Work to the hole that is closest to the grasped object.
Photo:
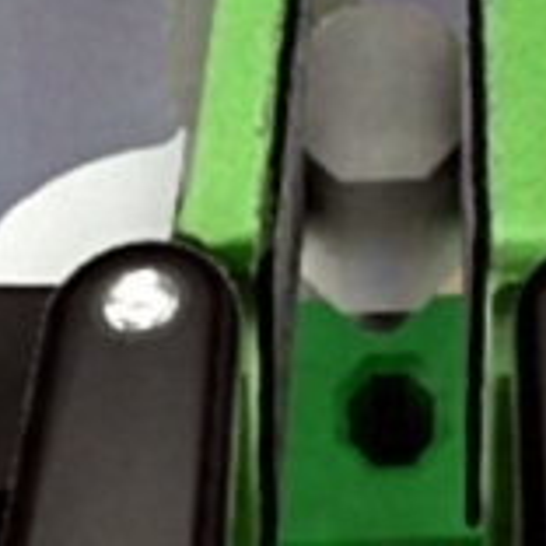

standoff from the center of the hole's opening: 21.5 mm
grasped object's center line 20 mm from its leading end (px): x=378, y=205

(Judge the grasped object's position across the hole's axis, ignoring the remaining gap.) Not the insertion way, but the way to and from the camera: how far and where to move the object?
1.6 mm farther from the camera
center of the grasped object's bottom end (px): x=378, y=317
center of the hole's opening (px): x=392, y=411

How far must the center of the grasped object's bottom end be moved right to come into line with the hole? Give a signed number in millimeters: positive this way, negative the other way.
+1.8
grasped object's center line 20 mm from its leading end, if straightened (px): x=381, y=199

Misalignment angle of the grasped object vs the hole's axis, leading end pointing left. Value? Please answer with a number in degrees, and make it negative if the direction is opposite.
-0.6

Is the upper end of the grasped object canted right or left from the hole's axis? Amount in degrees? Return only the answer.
left, 0.6°
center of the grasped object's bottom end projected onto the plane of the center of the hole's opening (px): x=374, y=427
